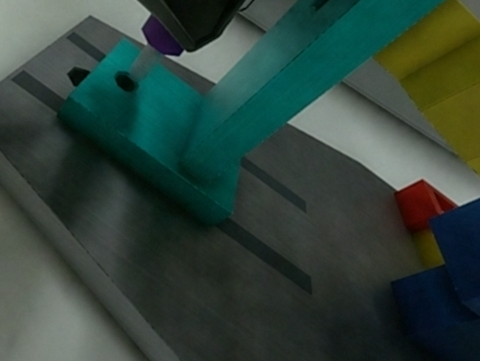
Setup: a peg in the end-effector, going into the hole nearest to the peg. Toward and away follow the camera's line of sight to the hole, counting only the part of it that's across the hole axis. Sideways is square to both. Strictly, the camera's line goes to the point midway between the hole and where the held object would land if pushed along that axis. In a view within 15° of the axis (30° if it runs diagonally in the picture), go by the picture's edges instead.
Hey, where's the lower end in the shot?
[134, 77]
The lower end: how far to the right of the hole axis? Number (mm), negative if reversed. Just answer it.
+2
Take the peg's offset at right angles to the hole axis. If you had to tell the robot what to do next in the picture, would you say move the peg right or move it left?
I'd say move it left.
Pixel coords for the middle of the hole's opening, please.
[126, 81]
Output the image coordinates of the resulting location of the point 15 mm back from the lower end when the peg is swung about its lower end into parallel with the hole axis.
[152, 54]
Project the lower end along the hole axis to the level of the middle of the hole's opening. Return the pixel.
[130, 83]
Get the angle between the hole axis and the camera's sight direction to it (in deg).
50 degrees
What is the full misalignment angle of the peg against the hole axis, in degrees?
1 degree
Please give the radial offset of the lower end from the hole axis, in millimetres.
2 mm
